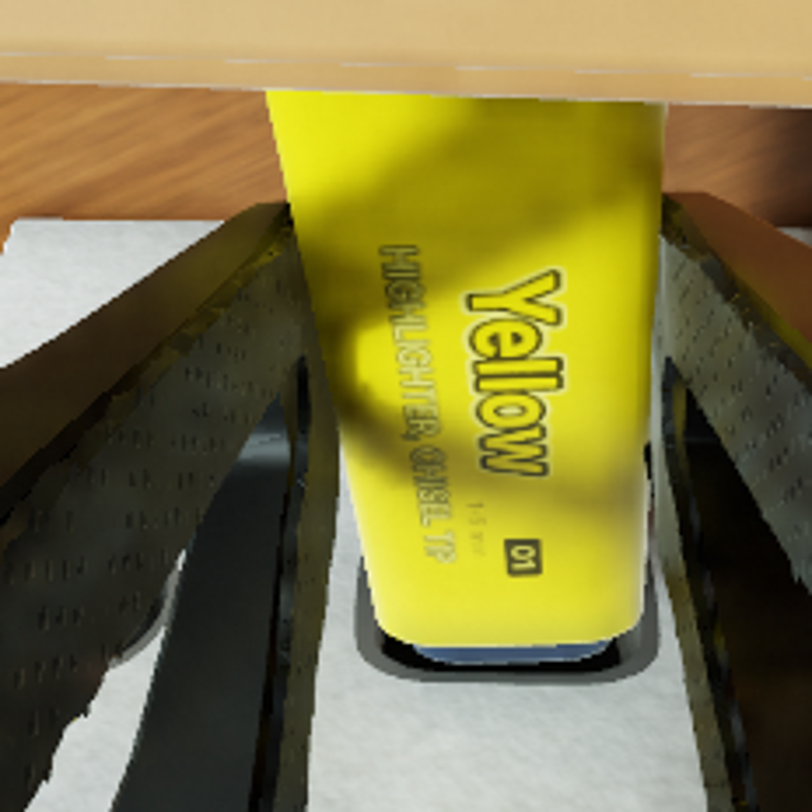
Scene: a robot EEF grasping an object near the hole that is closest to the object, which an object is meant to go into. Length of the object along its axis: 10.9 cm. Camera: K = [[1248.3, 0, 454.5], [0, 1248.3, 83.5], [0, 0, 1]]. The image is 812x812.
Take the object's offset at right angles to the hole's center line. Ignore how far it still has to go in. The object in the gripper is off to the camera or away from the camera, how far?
To the camera, 3.0 mm.
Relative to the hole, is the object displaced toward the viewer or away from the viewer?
Toward the viewer
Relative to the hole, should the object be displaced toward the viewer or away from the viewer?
Away from the viewer
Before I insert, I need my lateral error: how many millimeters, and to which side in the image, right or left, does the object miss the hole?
0.6 mm, right
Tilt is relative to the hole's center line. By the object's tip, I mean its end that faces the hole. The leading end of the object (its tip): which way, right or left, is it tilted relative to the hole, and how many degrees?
Right, 4.4°
